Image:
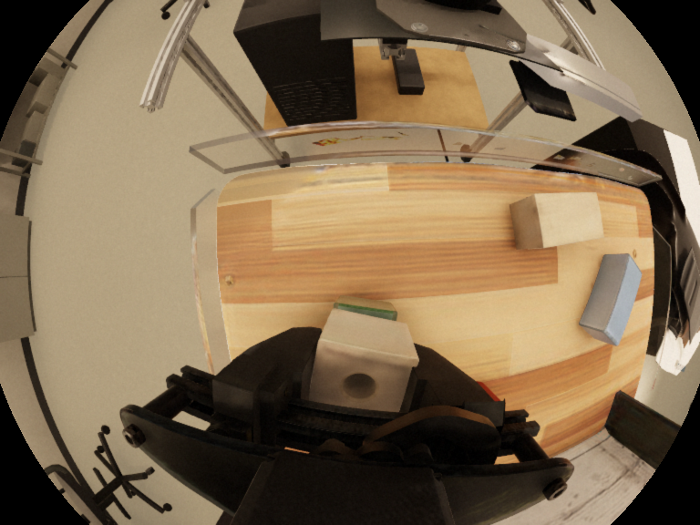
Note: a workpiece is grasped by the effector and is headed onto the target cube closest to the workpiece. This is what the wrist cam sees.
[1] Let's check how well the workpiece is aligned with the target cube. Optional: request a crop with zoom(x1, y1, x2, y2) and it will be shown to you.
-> zoom(290, 290, 430, 430)
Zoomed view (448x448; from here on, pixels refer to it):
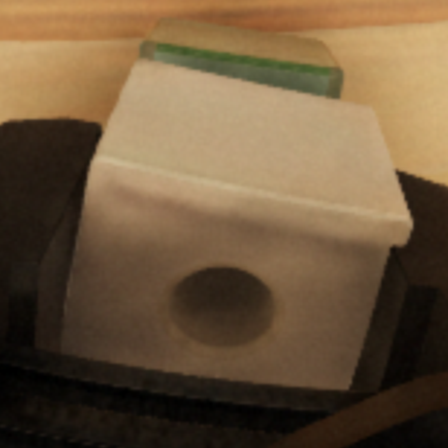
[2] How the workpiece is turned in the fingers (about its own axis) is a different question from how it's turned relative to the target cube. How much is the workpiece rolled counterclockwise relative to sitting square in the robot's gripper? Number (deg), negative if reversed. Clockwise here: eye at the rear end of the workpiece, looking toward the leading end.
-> -5
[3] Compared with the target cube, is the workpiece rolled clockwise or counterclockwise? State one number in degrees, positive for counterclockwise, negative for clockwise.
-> -4
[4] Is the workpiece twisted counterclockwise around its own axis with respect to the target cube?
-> no
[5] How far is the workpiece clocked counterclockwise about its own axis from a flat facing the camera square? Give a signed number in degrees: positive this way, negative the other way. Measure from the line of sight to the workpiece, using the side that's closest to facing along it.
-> -9
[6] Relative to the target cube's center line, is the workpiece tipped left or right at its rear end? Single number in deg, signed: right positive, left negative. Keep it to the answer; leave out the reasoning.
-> -1
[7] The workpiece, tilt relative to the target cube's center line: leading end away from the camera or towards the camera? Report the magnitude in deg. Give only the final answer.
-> towards, 9°
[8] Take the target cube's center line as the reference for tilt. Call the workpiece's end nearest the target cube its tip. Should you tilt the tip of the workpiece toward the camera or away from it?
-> away
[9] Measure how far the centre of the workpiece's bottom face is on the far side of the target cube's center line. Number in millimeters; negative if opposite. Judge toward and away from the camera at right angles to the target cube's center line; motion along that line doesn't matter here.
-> 0
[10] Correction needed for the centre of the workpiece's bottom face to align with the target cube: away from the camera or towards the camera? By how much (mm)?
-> 0 mm
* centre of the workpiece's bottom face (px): x=230, y=182
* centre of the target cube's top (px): x=227, y=155
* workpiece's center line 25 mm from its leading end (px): x=221, y=296
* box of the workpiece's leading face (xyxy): [97, 53, 375, 292]
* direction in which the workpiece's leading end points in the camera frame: [0.08, -0.16, 0.98]
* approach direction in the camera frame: [0.05, 0.00, 1.00]
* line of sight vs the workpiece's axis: 28°
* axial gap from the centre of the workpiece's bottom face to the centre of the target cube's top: 11 mm
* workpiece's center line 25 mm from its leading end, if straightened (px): x=228, y=263
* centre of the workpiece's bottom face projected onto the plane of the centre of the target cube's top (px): x=231, y=156
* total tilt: 9°
